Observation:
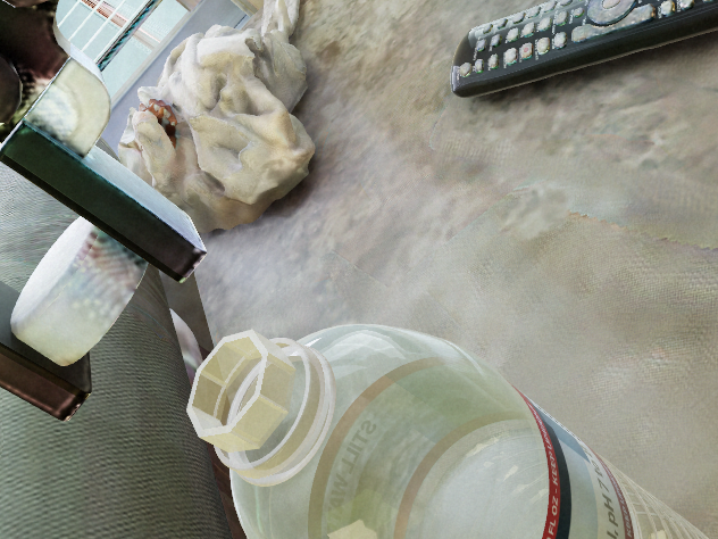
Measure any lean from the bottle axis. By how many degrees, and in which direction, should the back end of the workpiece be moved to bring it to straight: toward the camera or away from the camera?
9°, toward the camera

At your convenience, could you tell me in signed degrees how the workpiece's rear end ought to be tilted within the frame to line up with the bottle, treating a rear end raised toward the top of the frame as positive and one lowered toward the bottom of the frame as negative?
-3°

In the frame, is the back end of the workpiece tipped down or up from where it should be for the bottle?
up

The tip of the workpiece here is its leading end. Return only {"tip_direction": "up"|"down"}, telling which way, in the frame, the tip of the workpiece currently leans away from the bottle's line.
{"tip_direction": "down"}

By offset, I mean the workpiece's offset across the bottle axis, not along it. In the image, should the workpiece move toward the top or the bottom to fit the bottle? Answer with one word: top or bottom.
bottom

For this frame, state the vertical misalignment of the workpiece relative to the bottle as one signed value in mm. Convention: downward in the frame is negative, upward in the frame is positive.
+2.1 mm

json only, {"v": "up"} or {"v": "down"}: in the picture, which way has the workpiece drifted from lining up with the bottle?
{"v": "up"}

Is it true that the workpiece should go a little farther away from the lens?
No

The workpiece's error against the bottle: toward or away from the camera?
Away
